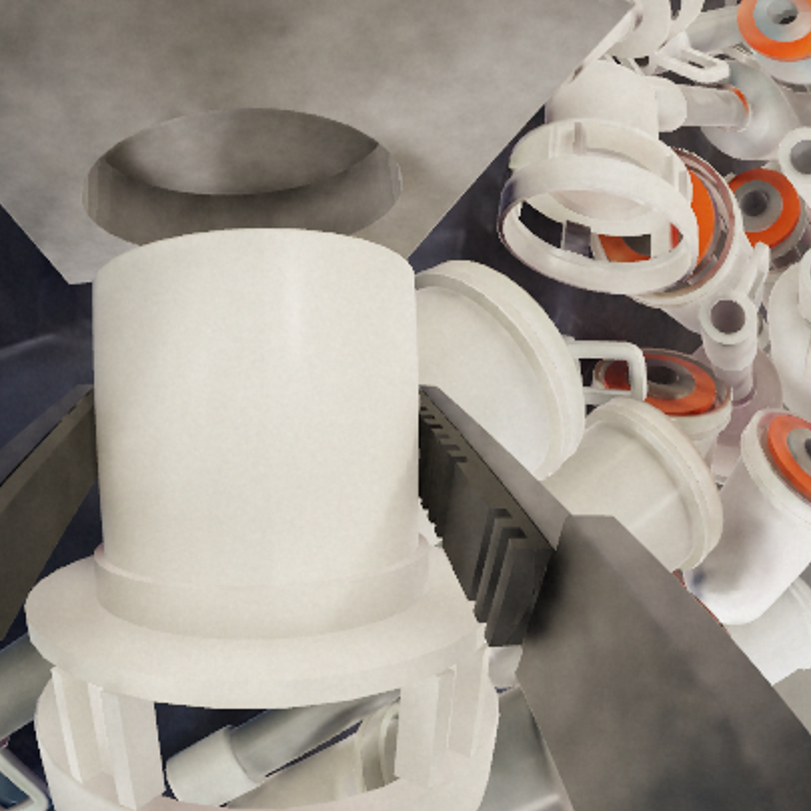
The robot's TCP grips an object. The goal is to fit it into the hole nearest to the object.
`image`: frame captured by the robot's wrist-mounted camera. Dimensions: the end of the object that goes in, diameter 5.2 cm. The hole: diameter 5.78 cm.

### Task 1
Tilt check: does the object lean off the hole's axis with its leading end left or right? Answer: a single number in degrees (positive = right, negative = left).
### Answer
1
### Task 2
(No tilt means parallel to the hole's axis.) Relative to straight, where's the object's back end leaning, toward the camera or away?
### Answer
It's leaning away from the camera.
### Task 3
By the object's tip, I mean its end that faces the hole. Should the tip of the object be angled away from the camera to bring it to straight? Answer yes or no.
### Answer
yes
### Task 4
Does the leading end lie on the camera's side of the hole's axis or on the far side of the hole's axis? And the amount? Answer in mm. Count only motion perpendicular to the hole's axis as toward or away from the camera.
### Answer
camera's side, 5.7 mm
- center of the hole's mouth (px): (242, 199)
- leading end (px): (253, 278)
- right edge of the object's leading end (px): (408, 279)
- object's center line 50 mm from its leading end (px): (262, 576)
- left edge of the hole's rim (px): (87, 214)
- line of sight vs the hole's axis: 63°
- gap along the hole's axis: 18.0 mm
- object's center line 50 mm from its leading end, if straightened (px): (268, 582)
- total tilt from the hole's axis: 5°
